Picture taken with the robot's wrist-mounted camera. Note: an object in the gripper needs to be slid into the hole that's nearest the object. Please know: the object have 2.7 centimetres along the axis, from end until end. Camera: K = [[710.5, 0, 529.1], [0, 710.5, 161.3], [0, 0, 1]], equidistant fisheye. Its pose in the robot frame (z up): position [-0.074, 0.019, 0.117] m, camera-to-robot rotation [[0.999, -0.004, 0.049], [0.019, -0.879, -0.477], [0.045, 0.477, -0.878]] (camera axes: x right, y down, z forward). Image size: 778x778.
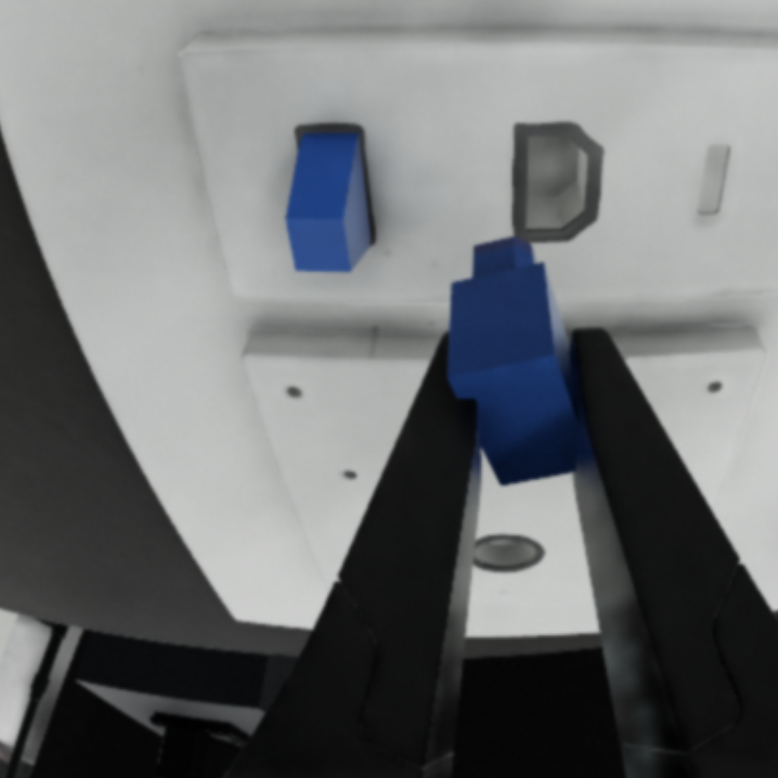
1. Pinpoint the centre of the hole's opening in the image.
(556, 185)

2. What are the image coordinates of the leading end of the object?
(515, 284)

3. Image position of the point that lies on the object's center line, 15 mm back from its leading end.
(520, 357)

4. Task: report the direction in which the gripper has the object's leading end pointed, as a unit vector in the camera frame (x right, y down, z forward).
[-0.06, -0.48, 0.88]

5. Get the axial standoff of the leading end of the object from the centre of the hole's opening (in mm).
22

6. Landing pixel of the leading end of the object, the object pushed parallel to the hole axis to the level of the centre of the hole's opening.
(512, 204)

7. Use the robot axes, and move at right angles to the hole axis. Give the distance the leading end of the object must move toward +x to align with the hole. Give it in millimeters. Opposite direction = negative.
7

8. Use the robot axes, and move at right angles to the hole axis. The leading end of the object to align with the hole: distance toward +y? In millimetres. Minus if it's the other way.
4

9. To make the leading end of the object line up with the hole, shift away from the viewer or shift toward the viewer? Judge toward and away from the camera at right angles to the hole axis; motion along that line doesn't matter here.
Toward

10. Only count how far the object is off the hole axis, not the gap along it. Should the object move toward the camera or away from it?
toward

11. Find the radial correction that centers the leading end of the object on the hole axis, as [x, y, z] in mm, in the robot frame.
[7.4, 3.6, 0.0]

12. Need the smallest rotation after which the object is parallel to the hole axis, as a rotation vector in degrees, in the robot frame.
[0, -1, 0]
